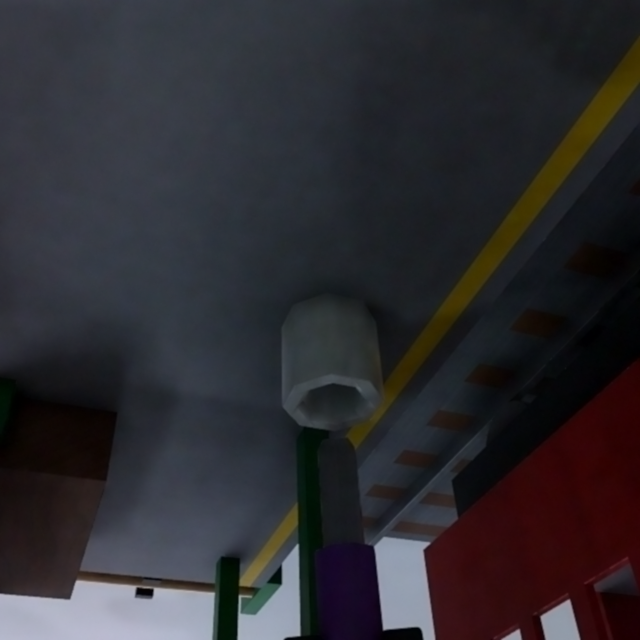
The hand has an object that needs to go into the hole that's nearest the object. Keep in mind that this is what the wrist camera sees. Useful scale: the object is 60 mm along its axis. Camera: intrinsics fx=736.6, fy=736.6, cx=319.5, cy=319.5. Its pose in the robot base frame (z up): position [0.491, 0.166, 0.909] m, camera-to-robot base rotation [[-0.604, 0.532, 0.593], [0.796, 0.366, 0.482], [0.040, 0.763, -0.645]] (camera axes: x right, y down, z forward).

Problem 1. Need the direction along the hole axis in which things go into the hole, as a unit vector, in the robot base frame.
[0.00, 0.00, -1.00]
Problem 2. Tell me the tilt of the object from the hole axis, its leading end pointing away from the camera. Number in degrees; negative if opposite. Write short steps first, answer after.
Leading end at [336, 443]
30 mm back along its center line: [347, 582]
If it were straight, that would be at [344, 577]
The difference has a component of 5.4 px farther from the camera
At about 1.91 px/mm, that's 5.4 / 1.91 = 2.8 mm
Its rear end leans asin(2.8 / 30) = 5° that way, so its leading end points closer to the camera
Answer: -5
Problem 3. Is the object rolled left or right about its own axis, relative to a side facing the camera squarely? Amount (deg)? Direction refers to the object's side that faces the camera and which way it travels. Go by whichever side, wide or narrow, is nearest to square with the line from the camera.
left, 4 degrees
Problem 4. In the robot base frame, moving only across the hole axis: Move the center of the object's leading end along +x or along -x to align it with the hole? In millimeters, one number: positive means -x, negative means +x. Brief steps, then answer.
Move right ≈ -0.1 mm, along [-0.64, 0.77, 0.00]
Move farther from the camera ≈ 0.7 mm, along [0.77, 0.64, 0.00]
x: -0.1 × -0.64 + 0.7 × 0.77 = 0.6 mm
Answer: -0.6
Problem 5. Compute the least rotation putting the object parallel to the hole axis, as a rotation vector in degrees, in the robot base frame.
[4, -4, 0]
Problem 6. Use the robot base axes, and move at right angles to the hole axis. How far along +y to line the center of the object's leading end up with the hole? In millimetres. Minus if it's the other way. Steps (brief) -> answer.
Move right ≈ -0.1 mm, along [-0.64, 0.77, 0.00]
Move farther from the camera ≈ 0.7 mm, along [0.77, 0.64, 0.00]
y: -0.1 × 0.77 + 0.7 × 0.64 = 0.4 mm
Answer: 0.4
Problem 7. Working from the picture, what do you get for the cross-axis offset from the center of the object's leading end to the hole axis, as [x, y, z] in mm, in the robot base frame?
[0.6, 0.3, 0.0]
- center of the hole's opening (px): [333, 404]
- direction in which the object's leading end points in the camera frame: [-0.06, -0.82, 0.57]
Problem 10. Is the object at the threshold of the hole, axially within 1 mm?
no
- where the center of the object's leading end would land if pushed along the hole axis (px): [334, 402]
